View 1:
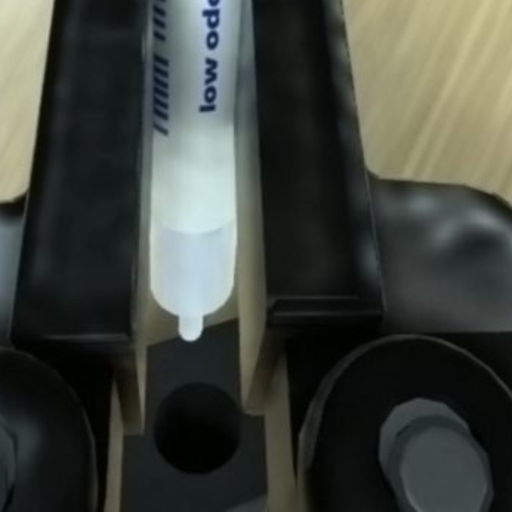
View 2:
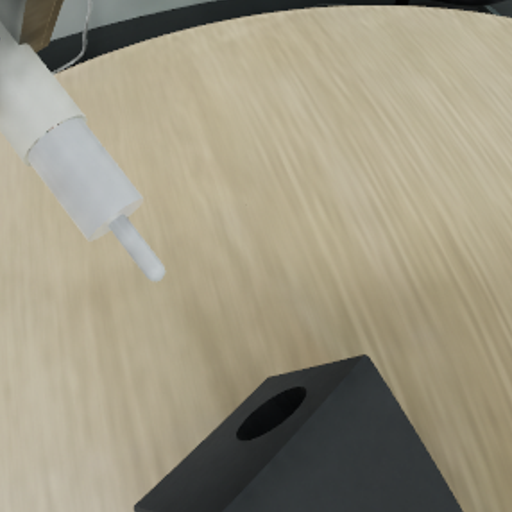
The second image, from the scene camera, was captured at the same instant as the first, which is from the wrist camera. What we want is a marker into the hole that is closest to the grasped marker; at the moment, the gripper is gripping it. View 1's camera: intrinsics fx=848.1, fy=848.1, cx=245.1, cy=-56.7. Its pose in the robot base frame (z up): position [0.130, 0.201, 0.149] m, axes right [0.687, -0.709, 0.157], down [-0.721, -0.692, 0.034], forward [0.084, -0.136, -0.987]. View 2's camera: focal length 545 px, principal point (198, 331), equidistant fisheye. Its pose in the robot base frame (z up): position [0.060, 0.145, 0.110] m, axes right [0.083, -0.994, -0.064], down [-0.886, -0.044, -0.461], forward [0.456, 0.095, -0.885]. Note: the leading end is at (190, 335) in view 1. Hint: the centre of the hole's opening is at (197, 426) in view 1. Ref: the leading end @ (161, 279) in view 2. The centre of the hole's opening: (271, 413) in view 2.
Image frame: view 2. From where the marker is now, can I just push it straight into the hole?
Not yet. Move the marker 1.4 mm right and 2.8 mm to the far side. Then slide it straight in.
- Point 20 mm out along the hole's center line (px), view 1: (203, 342)
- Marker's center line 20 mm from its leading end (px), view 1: (193, 224)
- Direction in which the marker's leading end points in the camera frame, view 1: [-0.05, 0.85, 0.52]
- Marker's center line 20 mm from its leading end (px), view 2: (76, 167)
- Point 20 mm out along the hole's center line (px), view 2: (192, 305)
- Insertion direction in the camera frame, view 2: [0.59, 0.80, 0.12]
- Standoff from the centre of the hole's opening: 25.5 mm
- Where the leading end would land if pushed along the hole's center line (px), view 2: (267, 423)
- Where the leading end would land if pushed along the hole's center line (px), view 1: (184, 444)
